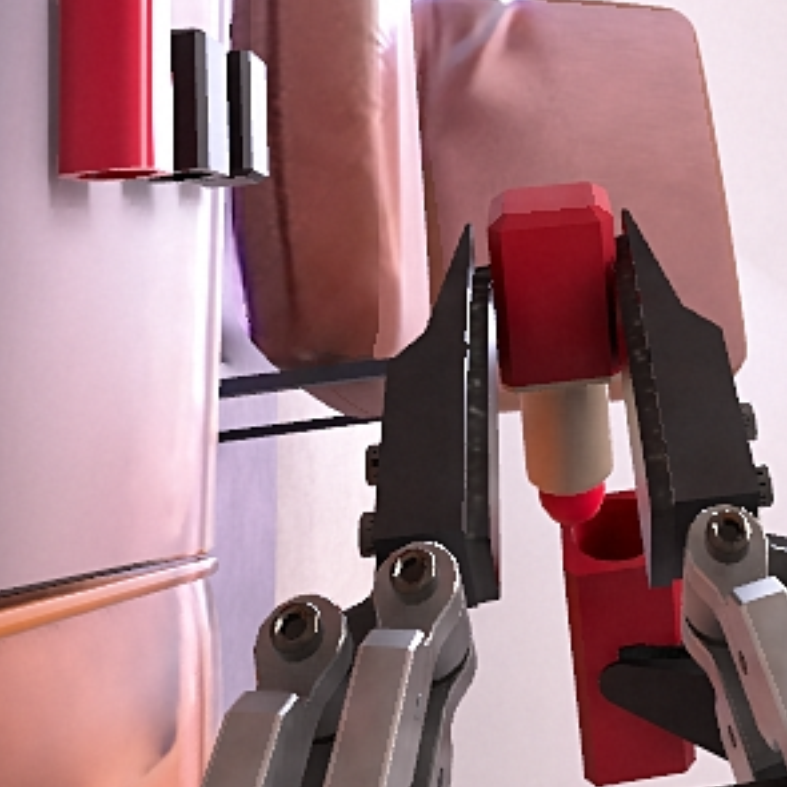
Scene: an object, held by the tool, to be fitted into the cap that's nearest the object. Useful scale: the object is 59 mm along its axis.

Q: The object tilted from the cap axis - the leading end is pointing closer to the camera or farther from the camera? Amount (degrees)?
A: closer, 5°

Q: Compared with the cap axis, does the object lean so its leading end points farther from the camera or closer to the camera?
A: closer

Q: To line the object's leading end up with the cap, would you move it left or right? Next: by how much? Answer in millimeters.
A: right, 7.7 mm

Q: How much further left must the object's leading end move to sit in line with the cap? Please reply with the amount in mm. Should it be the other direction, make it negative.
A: -7.7

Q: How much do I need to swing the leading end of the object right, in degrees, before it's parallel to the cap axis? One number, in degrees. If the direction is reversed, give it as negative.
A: 1

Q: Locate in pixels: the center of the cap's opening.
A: [618, 528]

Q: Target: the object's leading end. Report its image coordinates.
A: [574, 517]

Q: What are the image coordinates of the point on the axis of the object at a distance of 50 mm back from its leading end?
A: [552, 249]

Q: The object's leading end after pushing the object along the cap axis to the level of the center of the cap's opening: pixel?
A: [575, 533]

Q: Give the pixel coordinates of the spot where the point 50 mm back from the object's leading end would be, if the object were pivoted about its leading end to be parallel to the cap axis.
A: [549, 258]
